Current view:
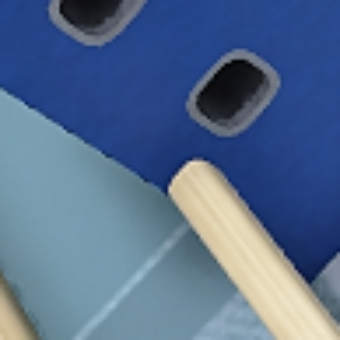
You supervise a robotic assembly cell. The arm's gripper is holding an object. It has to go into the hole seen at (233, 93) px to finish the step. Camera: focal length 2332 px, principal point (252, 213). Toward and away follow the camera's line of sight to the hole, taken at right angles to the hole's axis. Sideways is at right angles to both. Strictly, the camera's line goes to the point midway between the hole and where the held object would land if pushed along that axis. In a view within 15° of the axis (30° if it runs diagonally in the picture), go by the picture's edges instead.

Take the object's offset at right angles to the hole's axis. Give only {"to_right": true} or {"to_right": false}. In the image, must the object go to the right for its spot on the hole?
{"to_right": true}
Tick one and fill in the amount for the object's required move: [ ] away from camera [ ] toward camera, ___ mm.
Toward camera, 3 mm
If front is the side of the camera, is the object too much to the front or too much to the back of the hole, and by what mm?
Too much to the back, 3 mm.
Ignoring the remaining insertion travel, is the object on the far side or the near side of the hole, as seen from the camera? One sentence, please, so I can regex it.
It is on the far side.
